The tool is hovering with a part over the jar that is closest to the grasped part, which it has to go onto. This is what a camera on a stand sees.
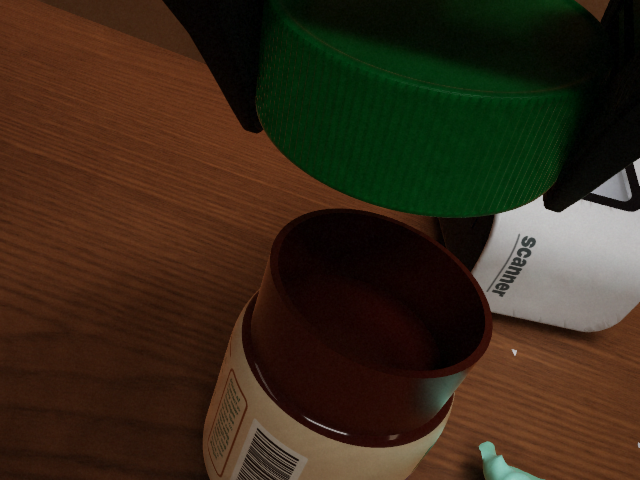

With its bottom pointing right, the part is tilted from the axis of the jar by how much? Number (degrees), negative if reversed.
6.6

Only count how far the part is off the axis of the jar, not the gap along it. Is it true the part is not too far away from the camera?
No

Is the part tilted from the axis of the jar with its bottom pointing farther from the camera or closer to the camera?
farther

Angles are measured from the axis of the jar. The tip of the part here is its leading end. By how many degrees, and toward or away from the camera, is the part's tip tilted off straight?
9.2 degrees, away from the camera.

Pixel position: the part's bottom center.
(409, 113)

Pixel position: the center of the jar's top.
(383, 281)

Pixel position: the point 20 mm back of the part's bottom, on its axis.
(434, 25)

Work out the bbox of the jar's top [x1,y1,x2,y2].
[270, 208, 491, 378]

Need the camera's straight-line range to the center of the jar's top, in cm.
14.5 cm

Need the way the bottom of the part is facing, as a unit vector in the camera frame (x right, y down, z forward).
[-0.13, 0.70, 0.70]

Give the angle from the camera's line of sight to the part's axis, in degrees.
59.4 degrees

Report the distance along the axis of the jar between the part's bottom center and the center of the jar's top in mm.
40.1 mm
